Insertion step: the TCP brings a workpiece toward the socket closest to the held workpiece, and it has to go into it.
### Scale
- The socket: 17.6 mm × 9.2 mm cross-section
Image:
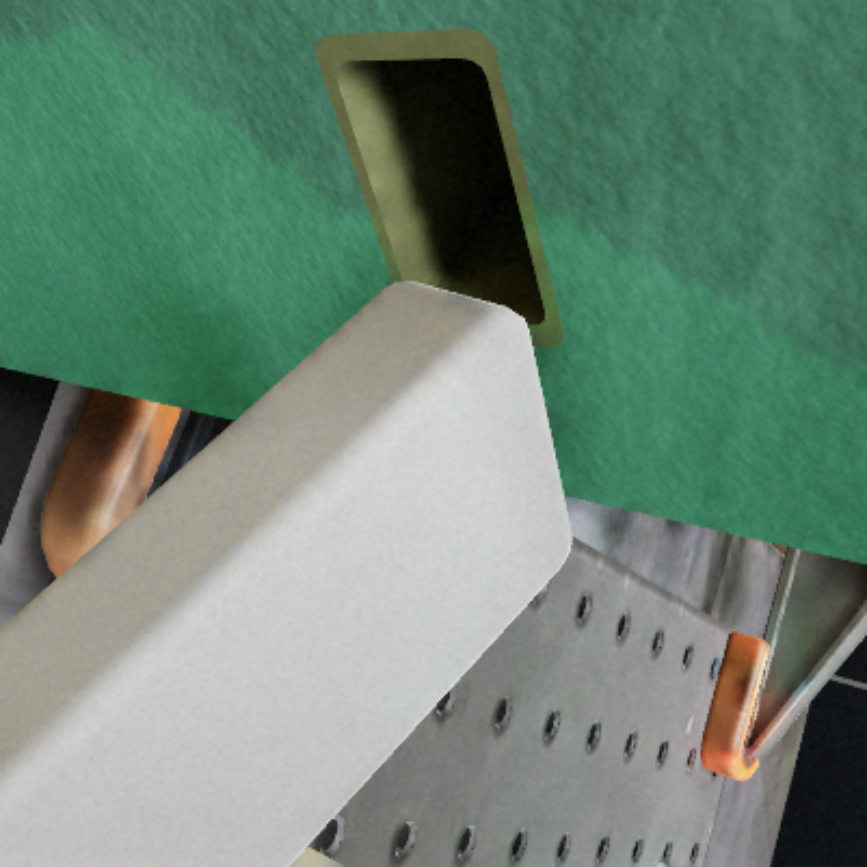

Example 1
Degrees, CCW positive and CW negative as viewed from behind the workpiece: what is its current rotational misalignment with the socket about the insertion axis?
2°
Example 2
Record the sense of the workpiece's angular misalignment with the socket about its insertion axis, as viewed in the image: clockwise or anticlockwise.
anticlockwise
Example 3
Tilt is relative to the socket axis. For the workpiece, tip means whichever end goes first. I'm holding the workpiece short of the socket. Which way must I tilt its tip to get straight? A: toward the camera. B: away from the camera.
B
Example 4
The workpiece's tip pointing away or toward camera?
toward
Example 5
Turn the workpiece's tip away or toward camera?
away
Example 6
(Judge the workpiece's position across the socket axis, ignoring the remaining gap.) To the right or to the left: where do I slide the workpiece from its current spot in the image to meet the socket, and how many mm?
To the left, 9 mm
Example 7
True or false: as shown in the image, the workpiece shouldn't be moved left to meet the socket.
False
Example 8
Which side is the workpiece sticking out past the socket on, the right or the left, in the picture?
right
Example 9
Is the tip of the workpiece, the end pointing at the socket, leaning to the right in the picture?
Yes
